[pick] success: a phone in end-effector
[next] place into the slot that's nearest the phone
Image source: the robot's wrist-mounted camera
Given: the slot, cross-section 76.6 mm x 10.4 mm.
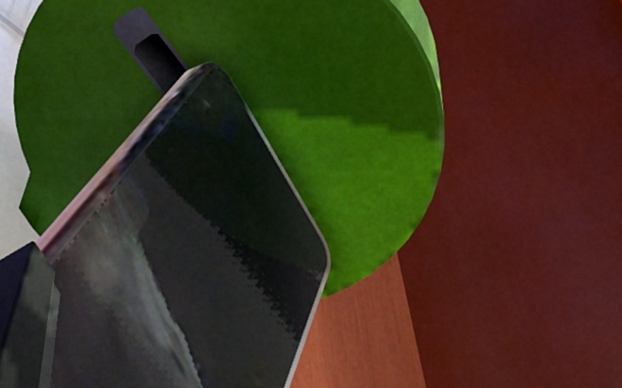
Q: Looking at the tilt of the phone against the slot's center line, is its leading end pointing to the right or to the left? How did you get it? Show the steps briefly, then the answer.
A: Leading end at [266, 161]
50 mm back along its center line: [211, 259]
If it were straight, that would be at [237, 260]
The difference has a component of 24.3 px to the left
At about 3.97 px/mm, that's 24.3 / 3.97 = 6.1 mm
Its back end leans asin(6.1 / 50) = 7° that way, so its leading end points to the right
Answer: Right
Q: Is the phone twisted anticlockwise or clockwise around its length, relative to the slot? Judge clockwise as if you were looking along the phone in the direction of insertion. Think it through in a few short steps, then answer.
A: Across its leading end, its midline runs from [211, 67] to [317, 250]
Matched to the slot, that would run from [202, 72] to [327, 246]
So it's rolled about 6° clockwise
Answer: Clockwise
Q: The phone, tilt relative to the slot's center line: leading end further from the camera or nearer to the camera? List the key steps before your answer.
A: If it were straight, the phone would be seen about 31° from end-on
It's seen about 35° from end-on
Its back end leans 35 - 31 = 4° further from the camera, so its leading end points nearer to the camera
Answer: Nearer
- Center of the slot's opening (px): [217, 136]
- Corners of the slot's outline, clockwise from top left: [130, 48], [156, 31], [300, 220], [274, 233]
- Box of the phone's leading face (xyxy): [198, 62, 330, 253]
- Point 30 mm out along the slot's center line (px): [196, 186]
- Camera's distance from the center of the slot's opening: 25.8 cm
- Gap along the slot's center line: 5.1 mm
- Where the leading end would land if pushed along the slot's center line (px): [268, 153]
